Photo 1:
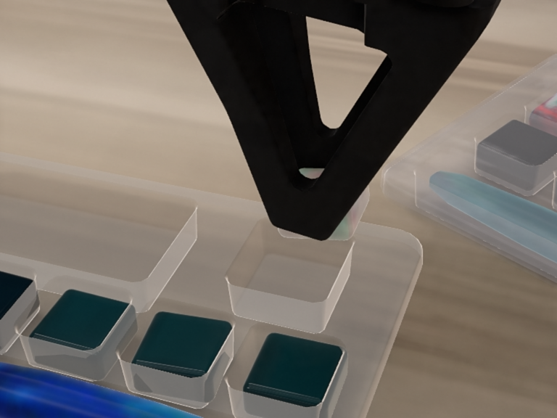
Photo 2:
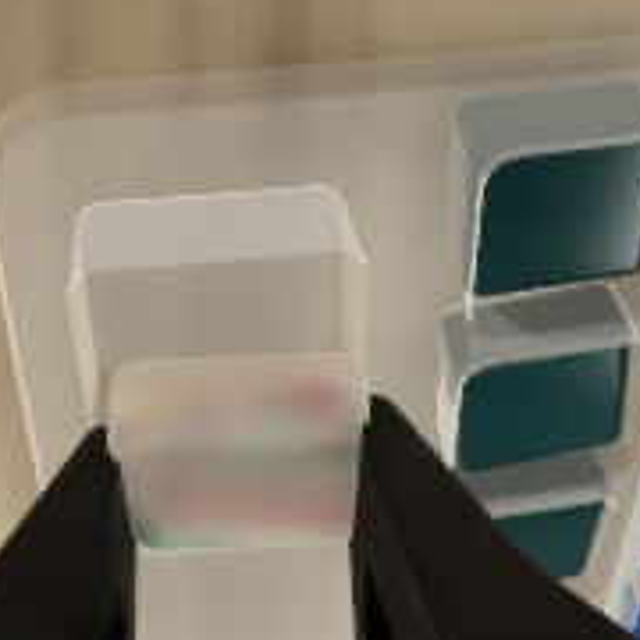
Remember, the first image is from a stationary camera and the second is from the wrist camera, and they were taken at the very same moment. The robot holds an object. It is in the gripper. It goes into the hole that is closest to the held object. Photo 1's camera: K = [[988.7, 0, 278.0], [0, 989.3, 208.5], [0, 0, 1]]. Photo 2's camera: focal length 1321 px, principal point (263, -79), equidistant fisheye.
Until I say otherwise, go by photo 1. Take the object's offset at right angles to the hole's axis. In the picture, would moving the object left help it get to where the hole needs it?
Yes
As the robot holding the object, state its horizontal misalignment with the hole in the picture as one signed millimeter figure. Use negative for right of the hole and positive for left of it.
-8.8 mm
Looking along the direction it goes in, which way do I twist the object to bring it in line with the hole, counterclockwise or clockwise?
Twist it 3° clockwise.
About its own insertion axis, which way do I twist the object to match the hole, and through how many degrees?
Clockwise, through 3 degrees.
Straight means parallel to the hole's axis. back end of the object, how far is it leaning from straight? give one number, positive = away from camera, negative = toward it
+7°
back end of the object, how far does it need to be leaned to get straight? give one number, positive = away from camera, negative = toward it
-7°
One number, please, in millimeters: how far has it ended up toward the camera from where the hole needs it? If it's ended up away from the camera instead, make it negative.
+3.8 mm
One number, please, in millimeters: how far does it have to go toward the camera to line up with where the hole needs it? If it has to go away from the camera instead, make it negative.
-3.8 mm
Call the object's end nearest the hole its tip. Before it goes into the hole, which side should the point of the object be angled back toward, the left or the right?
It should be angled back toward the left.
